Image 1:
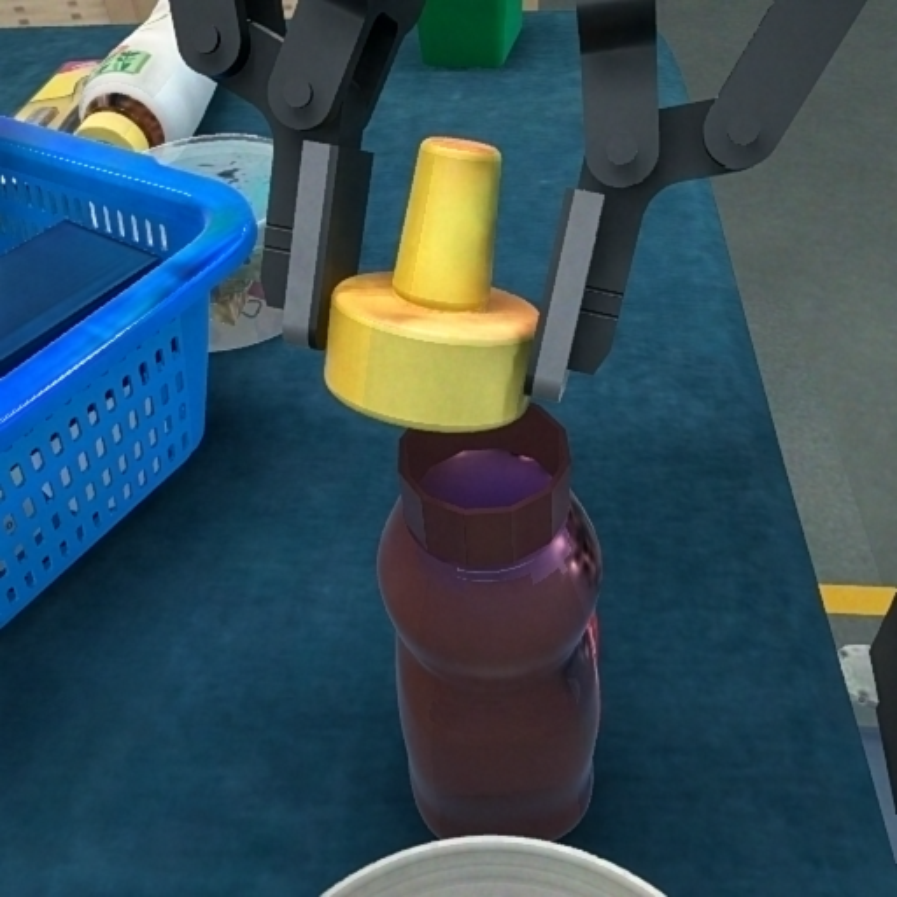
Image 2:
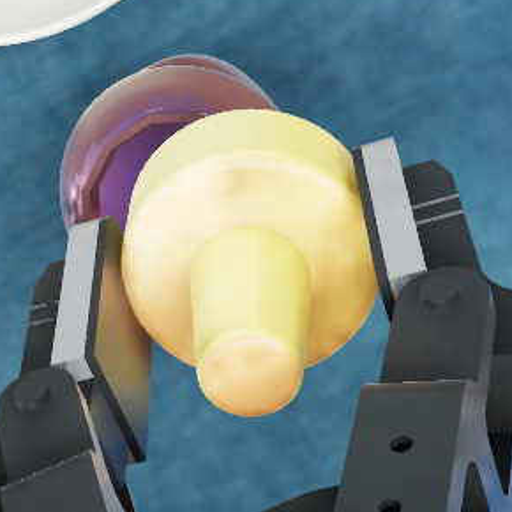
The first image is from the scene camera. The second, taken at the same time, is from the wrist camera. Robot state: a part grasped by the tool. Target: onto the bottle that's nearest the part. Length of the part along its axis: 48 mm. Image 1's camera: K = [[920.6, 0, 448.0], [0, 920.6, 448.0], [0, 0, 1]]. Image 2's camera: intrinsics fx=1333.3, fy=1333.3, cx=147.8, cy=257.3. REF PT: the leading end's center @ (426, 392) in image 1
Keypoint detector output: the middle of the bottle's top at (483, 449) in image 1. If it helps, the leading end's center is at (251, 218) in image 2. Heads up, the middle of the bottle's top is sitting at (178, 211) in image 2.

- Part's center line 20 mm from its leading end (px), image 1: (440, 295)
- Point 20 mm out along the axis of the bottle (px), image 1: (479, 372)
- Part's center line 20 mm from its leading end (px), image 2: (250, 277)
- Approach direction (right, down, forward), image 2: [0.08, -0.11, 0.99]
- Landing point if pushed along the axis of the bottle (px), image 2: (251, 213)
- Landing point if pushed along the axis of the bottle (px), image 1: (430, 428)
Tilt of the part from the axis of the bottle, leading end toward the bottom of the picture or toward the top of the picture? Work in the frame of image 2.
Up
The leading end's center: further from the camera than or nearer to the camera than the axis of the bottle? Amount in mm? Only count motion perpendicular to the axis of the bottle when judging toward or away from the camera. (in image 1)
Further, 7.3 mm
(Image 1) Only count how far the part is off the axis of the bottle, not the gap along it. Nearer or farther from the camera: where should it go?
nearer
